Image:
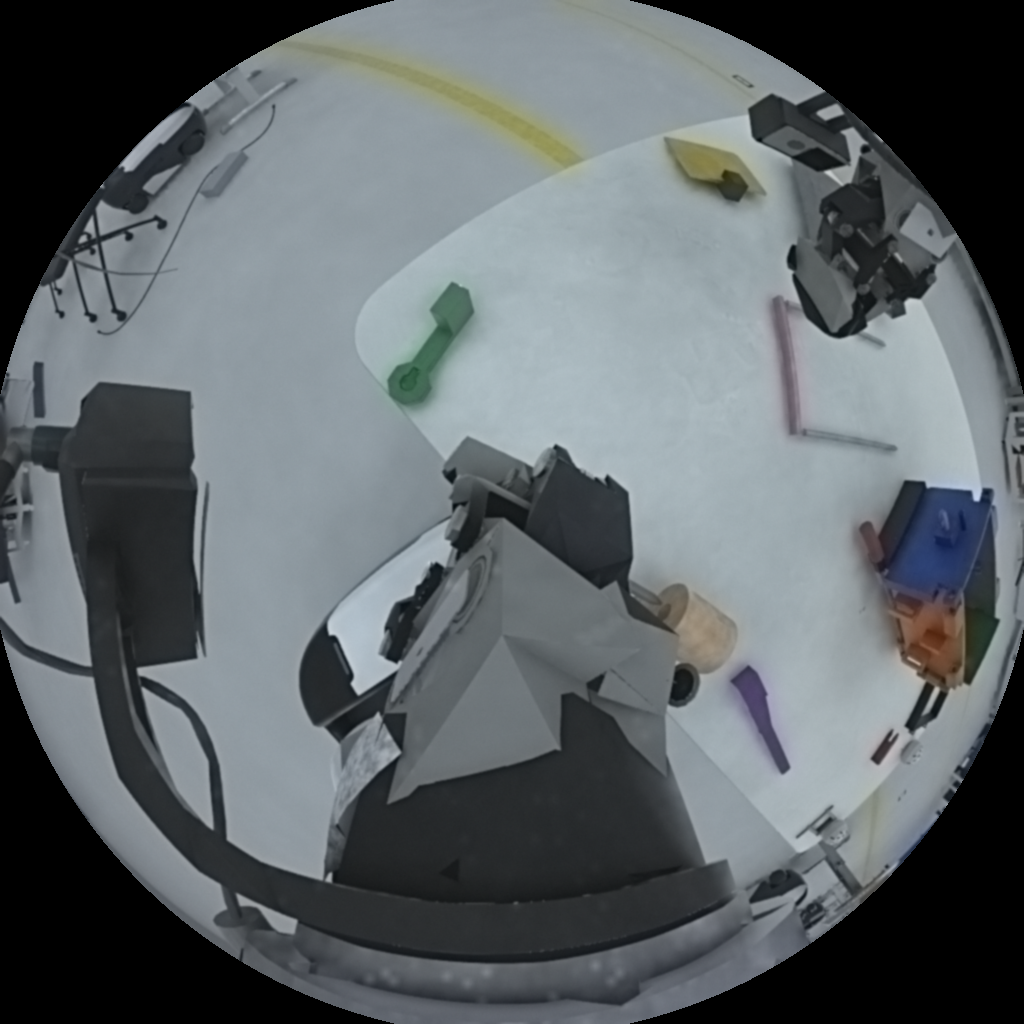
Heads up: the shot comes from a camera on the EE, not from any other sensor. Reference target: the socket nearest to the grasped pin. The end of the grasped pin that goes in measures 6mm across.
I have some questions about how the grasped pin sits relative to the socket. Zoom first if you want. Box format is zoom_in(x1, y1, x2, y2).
zoom_in(600, 550, 700, 650)
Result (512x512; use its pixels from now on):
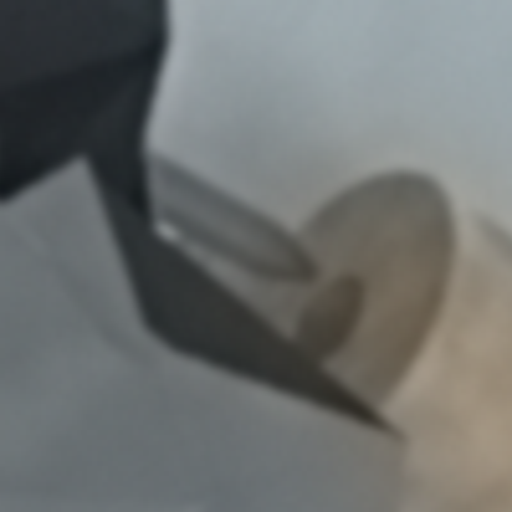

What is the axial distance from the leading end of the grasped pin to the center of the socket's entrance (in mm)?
3.3 mm

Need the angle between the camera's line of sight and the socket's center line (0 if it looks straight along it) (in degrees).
58 degrees

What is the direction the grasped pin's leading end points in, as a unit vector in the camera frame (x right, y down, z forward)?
[0.85, 0.50, 0.16]

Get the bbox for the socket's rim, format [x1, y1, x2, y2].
[291, 274, 365, 367]

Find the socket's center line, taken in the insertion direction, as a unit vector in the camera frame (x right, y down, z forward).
[0.83, 0.55, 0.05]

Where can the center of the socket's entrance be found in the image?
(328, 320)

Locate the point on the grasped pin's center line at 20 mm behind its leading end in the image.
(174, 196)

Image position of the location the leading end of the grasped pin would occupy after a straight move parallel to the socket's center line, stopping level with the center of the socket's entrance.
(336, 291)

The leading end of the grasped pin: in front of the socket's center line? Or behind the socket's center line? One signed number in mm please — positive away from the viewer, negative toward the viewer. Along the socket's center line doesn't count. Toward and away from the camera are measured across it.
2.0

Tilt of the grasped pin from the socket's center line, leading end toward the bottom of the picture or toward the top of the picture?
Up

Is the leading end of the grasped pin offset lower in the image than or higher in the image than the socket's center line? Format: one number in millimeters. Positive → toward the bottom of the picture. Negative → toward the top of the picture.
-2.9

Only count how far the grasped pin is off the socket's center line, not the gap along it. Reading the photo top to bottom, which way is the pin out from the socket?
Toward the top

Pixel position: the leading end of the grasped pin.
(313, 276)

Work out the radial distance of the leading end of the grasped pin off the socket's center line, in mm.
3.5 mm
